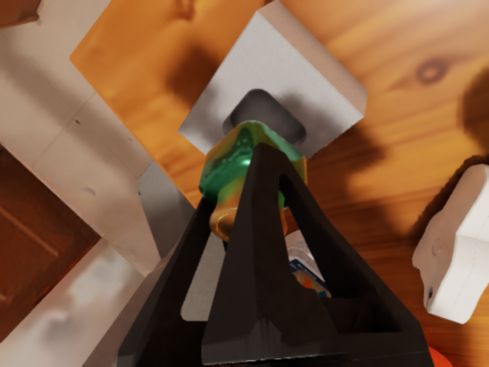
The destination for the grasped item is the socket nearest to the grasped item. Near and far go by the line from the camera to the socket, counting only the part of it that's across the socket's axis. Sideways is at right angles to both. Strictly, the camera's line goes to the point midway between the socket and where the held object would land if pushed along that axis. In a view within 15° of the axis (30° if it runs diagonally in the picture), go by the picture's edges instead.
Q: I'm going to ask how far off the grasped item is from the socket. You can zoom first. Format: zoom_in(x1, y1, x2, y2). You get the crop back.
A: zoom_in(160, 30, 360, 230)
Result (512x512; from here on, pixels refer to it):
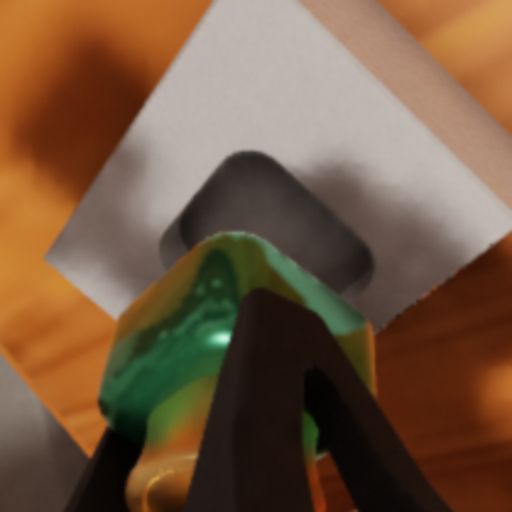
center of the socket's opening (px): (261, 261)
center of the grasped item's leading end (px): (242, 326)
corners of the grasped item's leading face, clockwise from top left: (102, 325), (232, 209), (388, 327), (249, 413)
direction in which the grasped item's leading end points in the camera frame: [0.10, -0.78, 0.62]
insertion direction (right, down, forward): [0.36, -0.60, 0.71]
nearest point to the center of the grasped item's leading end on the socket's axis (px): (214, 332)
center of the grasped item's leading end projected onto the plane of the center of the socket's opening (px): (286, 254)
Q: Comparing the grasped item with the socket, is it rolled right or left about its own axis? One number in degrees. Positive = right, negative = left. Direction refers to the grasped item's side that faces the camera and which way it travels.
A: +6
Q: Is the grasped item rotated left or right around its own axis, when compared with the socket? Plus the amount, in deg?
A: 6 deg right
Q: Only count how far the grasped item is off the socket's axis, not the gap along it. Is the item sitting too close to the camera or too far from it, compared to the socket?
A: Too close
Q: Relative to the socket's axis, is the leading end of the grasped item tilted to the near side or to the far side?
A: near side
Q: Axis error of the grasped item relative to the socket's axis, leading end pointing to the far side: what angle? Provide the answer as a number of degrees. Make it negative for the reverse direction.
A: -3
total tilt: 19 deg
